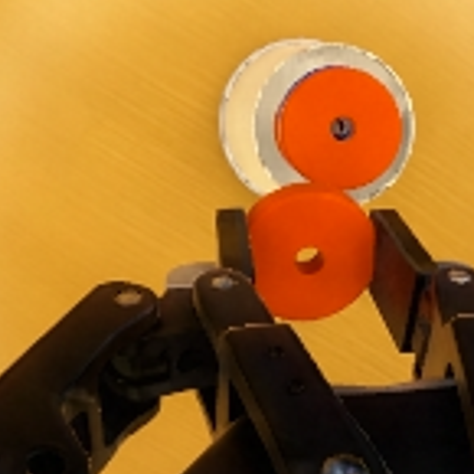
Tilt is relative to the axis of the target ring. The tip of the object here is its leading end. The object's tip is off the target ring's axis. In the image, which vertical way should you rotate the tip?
Down

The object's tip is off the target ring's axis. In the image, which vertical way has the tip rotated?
Up

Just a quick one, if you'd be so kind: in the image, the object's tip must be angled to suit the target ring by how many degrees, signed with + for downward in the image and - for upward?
+13°

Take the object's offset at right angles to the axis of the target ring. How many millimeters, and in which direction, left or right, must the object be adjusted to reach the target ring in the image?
13.6 mm, right

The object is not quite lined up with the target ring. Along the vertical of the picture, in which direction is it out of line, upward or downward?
Downward
